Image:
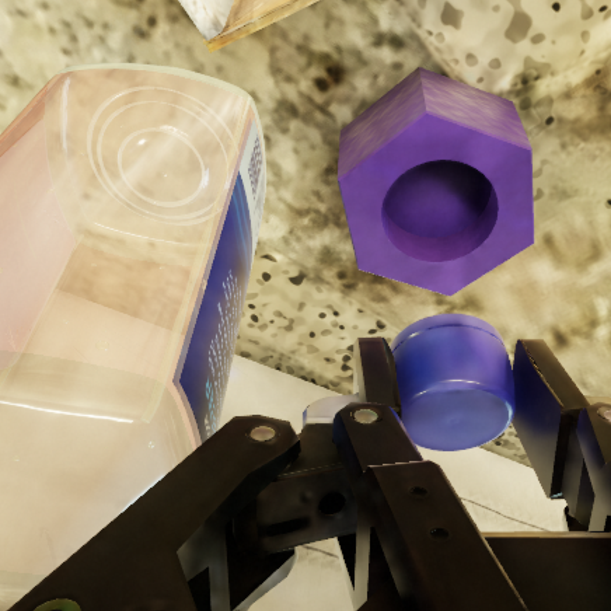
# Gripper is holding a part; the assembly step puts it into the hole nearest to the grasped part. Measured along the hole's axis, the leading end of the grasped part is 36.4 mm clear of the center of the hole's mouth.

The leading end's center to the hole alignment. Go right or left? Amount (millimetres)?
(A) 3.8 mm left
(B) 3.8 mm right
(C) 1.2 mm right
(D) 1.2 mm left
B
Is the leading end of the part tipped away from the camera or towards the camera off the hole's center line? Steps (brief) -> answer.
If it were straight, the part would be seen about 42° from end-on
It's seen about 49° from end-on
Its rear end leans 49 - 42 = 7° away from the camera, so its leading end points towards the camera
Answer: Towards
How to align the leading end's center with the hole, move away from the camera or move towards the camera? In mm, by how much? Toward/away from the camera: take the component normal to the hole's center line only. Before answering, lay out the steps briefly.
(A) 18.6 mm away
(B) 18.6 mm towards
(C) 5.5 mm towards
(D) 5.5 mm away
Leading end at (445, 351), hole at (439, 213)
Gap along the axis ≈ 36.4 mm
Pushed straight in, it lands at (434, 269)
Its miss has a component of 54.3 px away from the camera
Scale that way ≈ 2.92 px/mm
Offset = 54.3 / 2.92 = 18.6 mm
Answer: B
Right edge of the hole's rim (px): (498, 204)
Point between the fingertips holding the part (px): (449, 370)
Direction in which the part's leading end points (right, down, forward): [-0.04, -0.74, 0.68]
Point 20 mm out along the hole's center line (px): (446, 254)
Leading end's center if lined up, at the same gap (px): (452, 292)
